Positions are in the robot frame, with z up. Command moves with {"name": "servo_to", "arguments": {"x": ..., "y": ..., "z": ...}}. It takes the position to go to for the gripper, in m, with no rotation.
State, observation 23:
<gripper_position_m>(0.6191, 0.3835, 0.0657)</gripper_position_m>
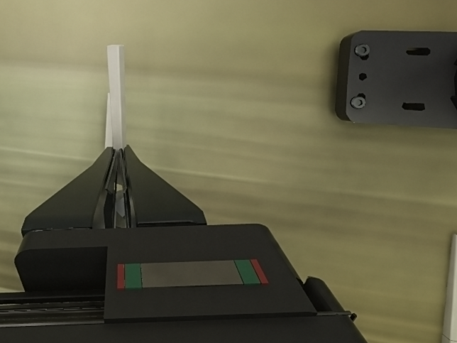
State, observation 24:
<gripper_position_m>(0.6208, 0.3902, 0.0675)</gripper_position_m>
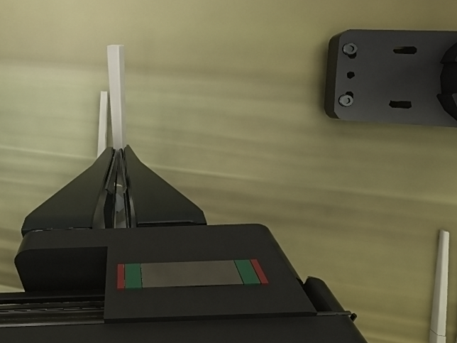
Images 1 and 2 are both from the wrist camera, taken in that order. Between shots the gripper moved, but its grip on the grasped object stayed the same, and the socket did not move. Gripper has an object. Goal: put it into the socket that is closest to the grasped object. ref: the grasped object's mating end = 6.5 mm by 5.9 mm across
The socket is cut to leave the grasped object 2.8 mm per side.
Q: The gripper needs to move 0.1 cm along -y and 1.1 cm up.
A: {"name": "servo_to", "arguments": {"x": 0.6208, "y": 0.3892, "z": 0.0785}}
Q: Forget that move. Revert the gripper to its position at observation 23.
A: {"name": "servo_to", "arguments": {"x": 0.6191, "y": 0.3835, "z": 0.0657}}
